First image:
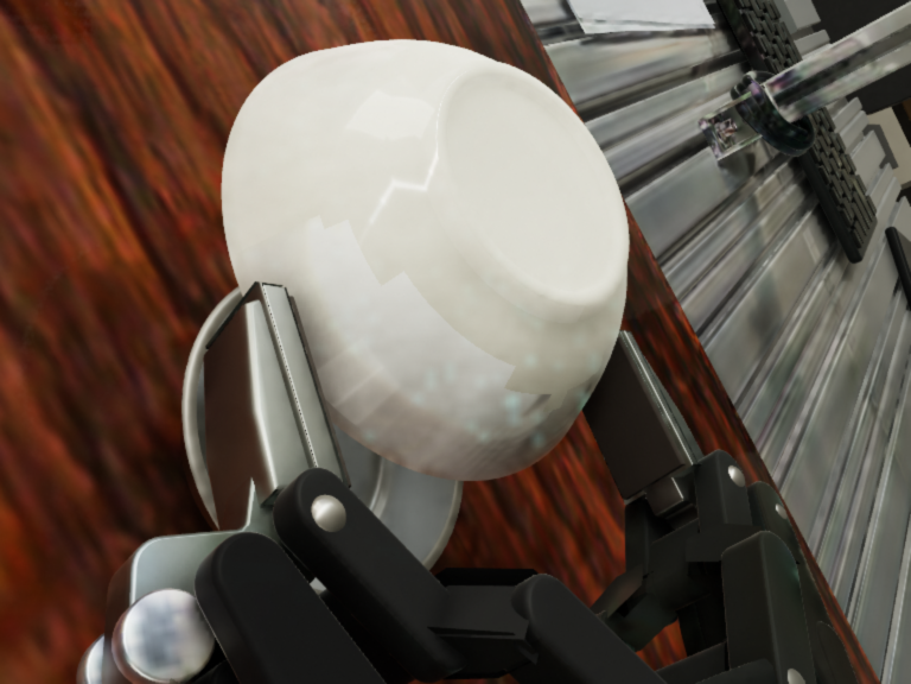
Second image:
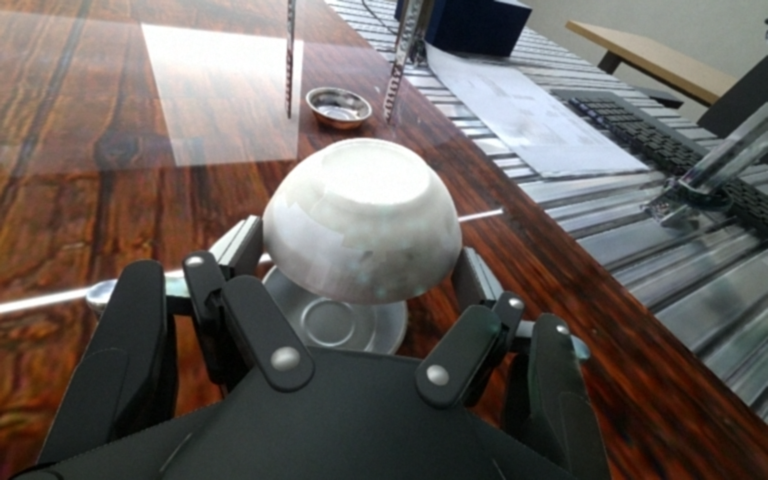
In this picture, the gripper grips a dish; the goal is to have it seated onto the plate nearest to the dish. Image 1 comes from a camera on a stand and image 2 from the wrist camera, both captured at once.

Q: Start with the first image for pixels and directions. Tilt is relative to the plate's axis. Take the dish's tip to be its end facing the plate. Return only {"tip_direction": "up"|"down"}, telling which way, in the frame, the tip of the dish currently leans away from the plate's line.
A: {"tip_direction": "down"}
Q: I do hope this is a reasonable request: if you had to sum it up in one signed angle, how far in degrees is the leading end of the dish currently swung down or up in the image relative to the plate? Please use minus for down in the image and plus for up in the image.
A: -3.4°
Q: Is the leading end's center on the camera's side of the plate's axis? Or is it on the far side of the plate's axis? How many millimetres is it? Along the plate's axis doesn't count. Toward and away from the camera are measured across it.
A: 19.8 mm to the far side
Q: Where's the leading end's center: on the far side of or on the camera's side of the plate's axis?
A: Far side
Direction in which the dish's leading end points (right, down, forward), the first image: [-0.64, 0.35, 0.69]
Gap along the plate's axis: 28.9 mm
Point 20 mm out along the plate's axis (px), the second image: [341, 279]
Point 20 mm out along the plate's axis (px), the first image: [405, 402]
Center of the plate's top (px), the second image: [335, 302]
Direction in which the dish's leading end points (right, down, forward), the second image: [-0.15, 0.69, 0.70]
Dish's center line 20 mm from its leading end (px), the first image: [497, 209]
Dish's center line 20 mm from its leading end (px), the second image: [371, 190]
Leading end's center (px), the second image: [366, 221]
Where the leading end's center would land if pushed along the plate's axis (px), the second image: [356, 257]
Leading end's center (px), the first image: [435, 252]
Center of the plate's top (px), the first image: [344, 427]
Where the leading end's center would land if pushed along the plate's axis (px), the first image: [351, 300]
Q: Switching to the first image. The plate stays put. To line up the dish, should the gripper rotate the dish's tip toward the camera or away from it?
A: Rotate the tip 4.3° toward the camera.
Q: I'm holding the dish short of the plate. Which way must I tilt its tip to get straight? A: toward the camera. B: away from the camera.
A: A
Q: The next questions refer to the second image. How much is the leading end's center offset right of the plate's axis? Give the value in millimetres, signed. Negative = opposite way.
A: 4.1
